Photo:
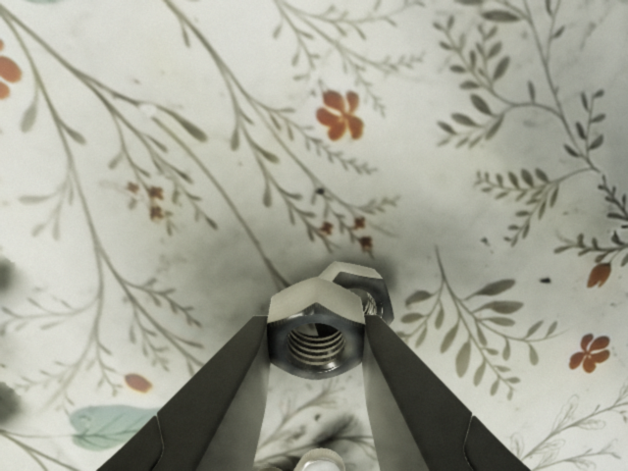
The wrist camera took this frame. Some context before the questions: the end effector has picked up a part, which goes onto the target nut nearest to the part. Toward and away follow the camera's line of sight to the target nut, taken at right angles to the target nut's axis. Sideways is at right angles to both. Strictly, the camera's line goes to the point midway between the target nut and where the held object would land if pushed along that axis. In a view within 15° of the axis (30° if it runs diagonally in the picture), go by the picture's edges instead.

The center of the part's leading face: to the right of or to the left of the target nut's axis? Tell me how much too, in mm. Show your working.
Leading end at (316,313), target nut at (353,314)
Gap along the axis ≈ 4.2 mm
Pushed straight on, it lands at (313,306)
Its miss has a component of 33.4 px to the left
Scale that way ≈ 3.53 px/mm
Offset = 33.4 / 3.53 = 9.5 mm
=> 9.5 mm left
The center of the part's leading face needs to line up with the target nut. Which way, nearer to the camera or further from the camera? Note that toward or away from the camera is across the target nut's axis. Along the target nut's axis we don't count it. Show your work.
Leading end at (316,313), target nut at (353,314)
Gap along the axis ≈ 4.2 mm
Pushed straight on, it lands at (313,306)
Its miss has a component of 22.6 px nearer to the camera
Scale that way ≈ 3.21 px/mm
Offset = 22.6 / 3.21 = 7.0 mm
=> Further
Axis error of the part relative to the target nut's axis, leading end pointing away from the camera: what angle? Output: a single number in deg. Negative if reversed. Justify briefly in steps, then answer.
Leading end at (316,313)
10 mm back along its center line: (315,342)
If it were straight, that would be at (321,331)
The difference has a component of 8.0 px further from the camera
At about 3.72 px/mm, that's 8.0 / 3.72 = 2.2 mm
Its rear end leans asin(2.2 / 10) = 13° that way, so its leading end points nearer to the camera
=> -13
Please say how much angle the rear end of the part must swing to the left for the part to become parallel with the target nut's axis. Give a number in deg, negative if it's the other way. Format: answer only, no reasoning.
-13
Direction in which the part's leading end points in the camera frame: [0.01, -0.49, 0.87]
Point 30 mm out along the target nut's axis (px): (389,380)
